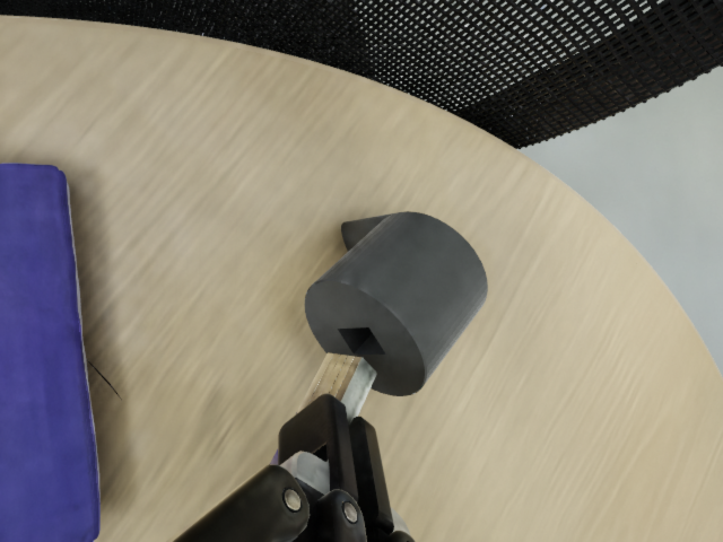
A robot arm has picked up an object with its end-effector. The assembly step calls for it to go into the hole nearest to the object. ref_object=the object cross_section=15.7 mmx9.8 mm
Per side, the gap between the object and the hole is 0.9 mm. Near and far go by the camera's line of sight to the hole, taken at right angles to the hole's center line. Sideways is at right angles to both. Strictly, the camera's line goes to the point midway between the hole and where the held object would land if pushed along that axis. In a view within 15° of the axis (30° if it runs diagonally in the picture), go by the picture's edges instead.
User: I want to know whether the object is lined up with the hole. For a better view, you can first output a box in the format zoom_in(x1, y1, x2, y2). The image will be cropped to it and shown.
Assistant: zoom_in(320, 310, 450, 440)
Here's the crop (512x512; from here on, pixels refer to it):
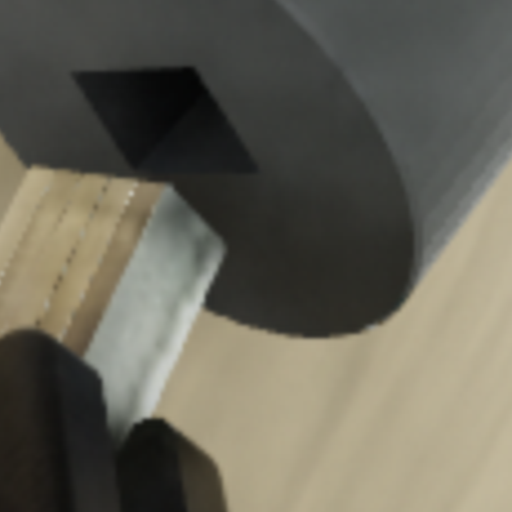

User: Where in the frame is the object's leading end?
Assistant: (129, 203)

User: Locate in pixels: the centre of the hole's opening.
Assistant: (163, 121)

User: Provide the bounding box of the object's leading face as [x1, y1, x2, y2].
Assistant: [31, 163, 229, 243]

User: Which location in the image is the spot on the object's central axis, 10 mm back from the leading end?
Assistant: (79, 305)

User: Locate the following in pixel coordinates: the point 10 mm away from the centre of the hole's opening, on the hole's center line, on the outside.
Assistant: (94, 196)

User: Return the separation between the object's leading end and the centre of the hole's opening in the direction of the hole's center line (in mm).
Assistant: 8 mm

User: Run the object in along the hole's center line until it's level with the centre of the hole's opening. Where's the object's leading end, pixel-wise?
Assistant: (185, 140)

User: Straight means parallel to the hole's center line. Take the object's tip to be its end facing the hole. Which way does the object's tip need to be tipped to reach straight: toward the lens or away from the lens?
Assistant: Away from the lens, by 5°.

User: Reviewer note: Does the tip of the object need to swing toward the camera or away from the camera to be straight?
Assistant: The tip needs to swing 5° away from the camera.

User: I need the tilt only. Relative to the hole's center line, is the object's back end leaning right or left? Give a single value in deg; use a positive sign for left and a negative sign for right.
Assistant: -15

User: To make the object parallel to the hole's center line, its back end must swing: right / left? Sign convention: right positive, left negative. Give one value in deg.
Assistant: -15

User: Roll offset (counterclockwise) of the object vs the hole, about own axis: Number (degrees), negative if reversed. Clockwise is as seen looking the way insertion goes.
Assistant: -11

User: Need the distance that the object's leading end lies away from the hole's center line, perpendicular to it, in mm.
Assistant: 3 mm
